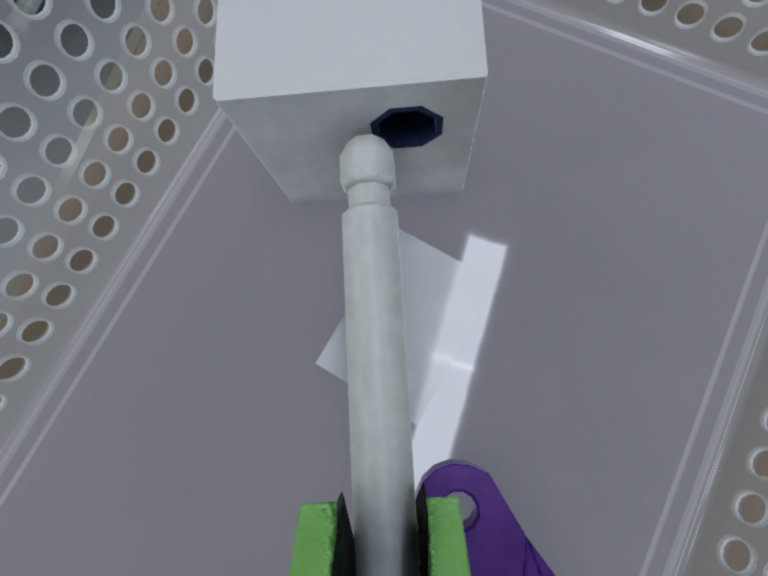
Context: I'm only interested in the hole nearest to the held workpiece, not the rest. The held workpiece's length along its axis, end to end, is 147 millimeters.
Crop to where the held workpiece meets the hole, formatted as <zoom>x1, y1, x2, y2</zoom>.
<zoom>190, 50, 460, 320</zoom>
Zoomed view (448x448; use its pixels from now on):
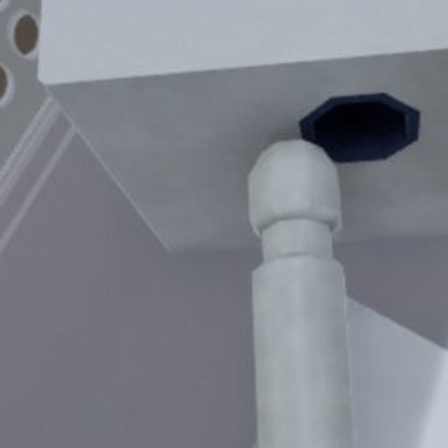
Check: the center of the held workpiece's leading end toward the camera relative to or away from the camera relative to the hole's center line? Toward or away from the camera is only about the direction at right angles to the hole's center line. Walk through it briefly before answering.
Leading end at (293, 154), hole at (359, 130)
Gap along the axis ≈ 5.2 mm
Pushed straight in, it lands at (292, 121)
Its miss has a component of 12.8 px toward the camera
Scale that way ≈ 4.02 px/mm
Offset = 12.8 / 4.02 = 3.2 mm
So: Toward
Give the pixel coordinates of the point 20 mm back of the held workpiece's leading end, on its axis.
(300, 292)
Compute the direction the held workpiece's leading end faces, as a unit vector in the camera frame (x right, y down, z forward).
[-0.05, -0.98, 0.19]
